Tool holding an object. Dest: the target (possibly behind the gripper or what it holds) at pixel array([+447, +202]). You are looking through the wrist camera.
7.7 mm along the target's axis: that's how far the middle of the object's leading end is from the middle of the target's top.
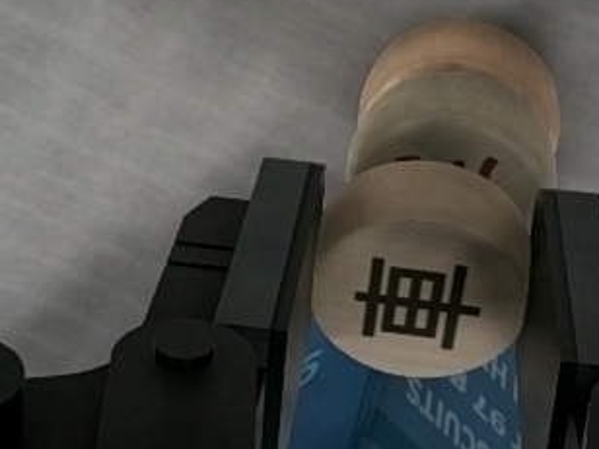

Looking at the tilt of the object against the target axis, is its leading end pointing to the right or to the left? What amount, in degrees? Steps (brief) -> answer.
Leading end at (423,239)
10 mm back along its center line: (418,300)
If it were straight, that would be at (414,297)
The difference has a component of 4.1 px to the right
At about 9.17 px/mm, that's 4.1 / 9.17 = 0.4 mm
Its tail end leans asin(0.4 / 10) = 2° that way, so its leading end points to the left
Final answer: left, 2 degrees
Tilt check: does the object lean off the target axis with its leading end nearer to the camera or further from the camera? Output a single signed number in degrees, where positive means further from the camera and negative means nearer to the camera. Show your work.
Leading end at (423,239)
10 mm back along its center line: (418,300)
If it were straight, that would be at (414,297)
The difference has a component of 2.3 px further from the camera
At about 6.85 px/mm, that's 2.3 / 6.85 = 0.3 mm
Its tail end leans asin(0.3 / 10) = 2° that way, so its leading end points nearer to the camera
Final answer: -2
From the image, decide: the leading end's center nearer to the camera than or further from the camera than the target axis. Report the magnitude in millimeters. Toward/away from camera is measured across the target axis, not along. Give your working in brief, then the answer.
Leading end at (423,239), target at (447,202)
Gap along the axis ≈ 7.7 mm
Pushed straight on, it lands at (430,197)
Its miss has a component of 2.2 px nearer to the camera
Scale that way ≈ 6.62 px/mm
Offset = 2.2 / 6.62 = 0.3 mm
Final answer: nearer, 0.3 mm
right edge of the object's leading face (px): (530,251)
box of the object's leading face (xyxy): [317, 156, 530, 315]
